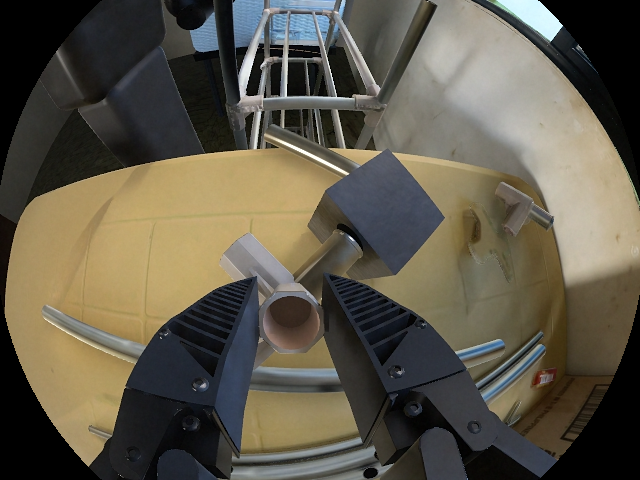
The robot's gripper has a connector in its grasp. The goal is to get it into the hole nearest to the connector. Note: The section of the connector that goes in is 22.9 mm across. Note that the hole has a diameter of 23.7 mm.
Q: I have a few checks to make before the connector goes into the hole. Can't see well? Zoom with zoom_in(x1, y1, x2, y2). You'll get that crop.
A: zoom_in(240, 150, 430, 340)
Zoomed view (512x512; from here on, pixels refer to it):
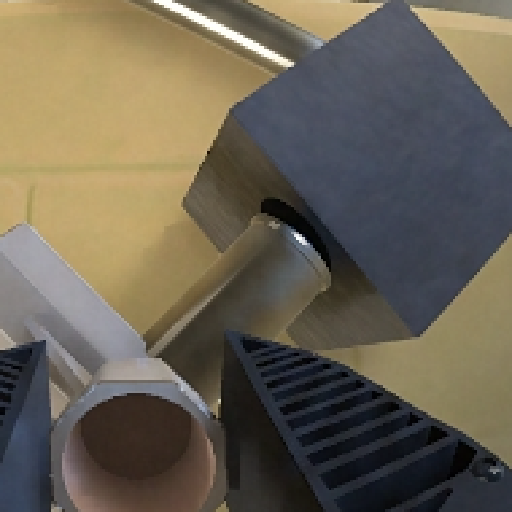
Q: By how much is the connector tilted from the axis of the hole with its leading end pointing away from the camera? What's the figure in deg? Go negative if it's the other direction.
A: -7
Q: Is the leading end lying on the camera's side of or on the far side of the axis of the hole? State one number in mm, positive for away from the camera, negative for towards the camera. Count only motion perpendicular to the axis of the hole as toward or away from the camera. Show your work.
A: Leading end at (301, 240), hole at (295, 238)
Gap along the axis ≈ 2.7 mm
Pushed straight in, it lands at (309, 233)
Its miss has a component of 14.5 px towards the camera
Scale that way ≈ 1.73 px/mm
Offset = 14.5 / 1.73 = 8.4 mm
Answer: -8.4
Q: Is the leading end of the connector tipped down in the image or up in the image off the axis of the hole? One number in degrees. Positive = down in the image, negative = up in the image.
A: -6
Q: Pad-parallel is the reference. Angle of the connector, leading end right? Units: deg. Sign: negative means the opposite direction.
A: 46
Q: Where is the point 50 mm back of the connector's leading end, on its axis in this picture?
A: (143, 405)
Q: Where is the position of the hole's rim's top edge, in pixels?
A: (262, 200)
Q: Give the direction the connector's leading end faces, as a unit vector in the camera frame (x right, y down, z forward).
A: [0.69, -0.70, 0.18]
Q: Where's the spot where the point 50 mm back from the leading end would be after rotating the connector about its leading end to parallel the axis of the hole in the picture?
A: (126, 388)
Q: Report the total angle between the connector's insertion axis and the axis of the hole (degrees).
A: 9°
